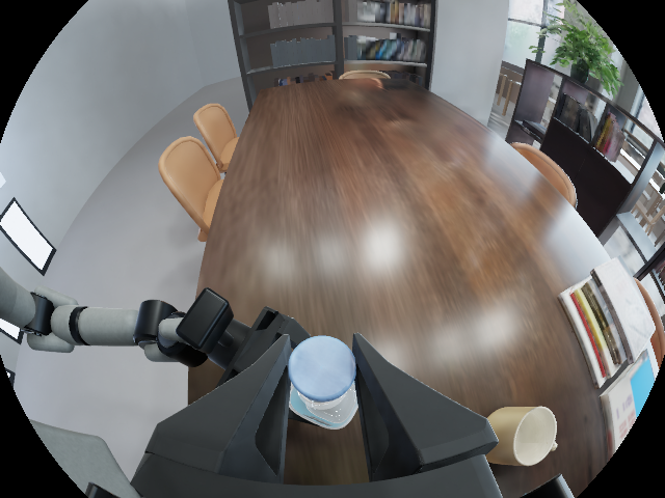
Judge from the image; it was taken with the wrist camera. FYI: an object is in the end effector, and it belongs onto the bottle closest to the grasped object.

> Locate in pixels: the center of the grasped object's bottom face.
(322, 372)
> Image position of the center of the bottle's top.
(319, 382)
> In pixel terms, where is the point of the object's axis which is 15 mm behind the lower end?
(322, 367)
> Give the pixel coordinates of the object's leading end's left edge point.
(291, 371)
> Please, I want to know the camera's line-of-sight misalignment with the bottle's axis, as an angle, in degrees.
9 deg
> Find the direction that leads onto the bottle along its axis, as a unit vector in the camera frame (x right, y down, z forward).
[0.05, 0.63, 0.78]
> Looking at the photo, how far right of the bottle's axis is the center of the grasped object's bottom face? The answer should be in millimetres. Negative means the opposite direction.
4
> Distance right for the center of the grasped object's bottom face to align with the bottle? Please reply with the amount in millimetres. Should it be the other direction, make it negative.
-4
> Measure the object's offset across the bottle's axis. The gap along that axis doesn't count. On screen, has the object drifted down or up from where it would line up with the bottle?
Up
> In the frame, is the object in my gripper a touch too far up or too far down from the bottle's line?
up
